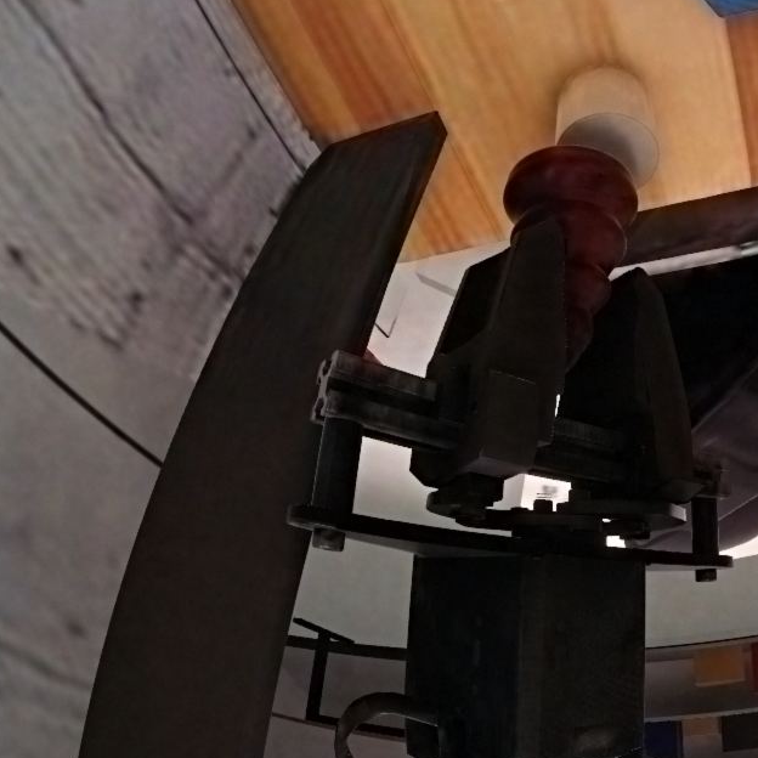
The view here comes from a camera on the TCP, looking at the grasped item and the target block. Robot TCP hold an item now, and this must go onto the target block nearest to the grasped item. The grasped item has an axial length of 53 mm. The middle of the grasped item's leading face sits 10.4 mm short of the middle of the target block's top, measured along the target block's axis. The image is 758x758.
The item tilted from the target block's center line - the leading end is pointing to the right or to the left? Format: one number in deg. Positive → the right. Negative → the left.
2
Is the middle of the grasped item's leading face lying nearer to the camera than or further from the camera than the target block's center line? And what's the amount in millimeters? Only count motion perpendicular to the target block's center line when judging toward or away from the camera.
0.8 mm nearer
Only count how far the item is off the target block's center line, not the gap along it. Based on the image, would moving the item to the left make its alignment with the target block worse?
Yes
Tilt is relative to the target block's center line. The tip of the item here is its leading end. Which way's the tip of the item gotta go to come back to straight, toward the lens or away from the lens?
Away
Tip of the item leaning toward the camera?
Yes
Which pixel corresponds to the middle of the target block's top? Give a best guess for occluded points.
(607, 158)
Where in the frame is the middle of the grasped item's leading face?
(571, 179)
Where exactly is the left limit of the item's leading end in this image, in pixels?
(513, 178)
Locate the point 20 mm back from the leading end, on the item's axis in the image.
(568, 245)
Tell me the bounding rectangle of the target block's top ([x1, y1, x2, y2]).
[554, 112, 660, 199]
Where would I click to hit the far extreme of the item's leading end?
(574, 213)
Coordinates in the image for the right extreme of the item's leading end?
(631, 180)
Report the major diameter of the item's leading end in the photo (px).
118
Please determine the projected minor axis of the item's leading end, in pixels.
73
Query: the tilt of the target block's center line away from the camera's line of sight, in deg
35
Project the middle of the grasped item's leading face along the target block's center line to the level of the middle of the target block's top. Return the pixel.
(572, 156)
